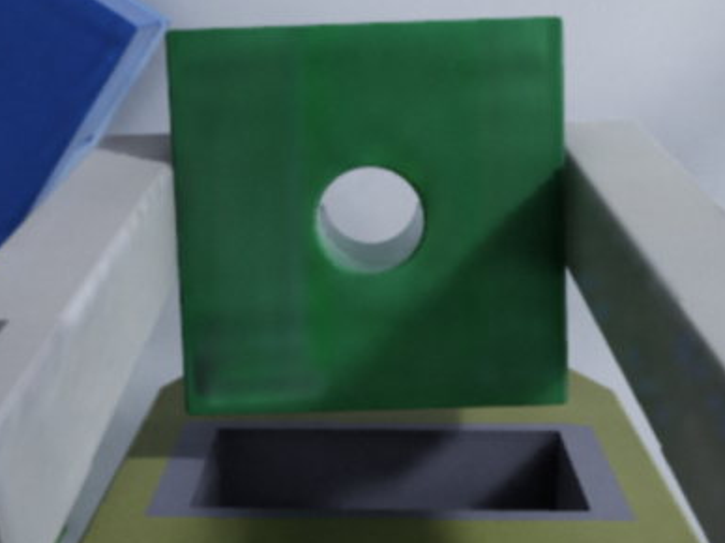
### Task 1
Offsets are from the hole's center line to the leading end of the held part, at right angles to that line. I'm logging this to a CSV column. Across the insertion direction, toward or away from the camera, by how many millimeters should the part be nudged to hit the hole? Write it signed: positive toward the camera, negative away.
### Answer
4.4
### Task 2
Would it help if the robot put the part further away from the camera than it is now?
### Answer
No
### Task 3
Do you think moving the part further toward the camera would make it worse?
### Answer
No
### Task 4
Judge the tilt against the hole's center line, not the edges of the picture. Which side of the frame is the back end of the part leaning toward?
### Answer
Left
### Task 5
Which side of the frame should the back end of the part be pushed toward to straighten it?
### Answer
Right
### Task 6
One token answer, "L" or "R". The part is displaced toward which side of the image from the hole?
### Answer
L
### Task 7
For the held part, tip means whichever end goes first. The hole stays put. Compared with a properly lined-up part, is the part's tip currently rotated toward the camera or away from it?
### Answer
The tip is rotated 5° toward the camera.
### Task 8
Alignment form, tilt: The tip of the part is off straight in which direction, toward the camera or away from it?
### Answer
The tip is off straight by 5° toward the camera.
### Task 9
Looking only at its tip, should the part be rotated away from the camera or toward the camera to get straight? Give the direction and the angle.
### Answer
Away from the camera, 5°
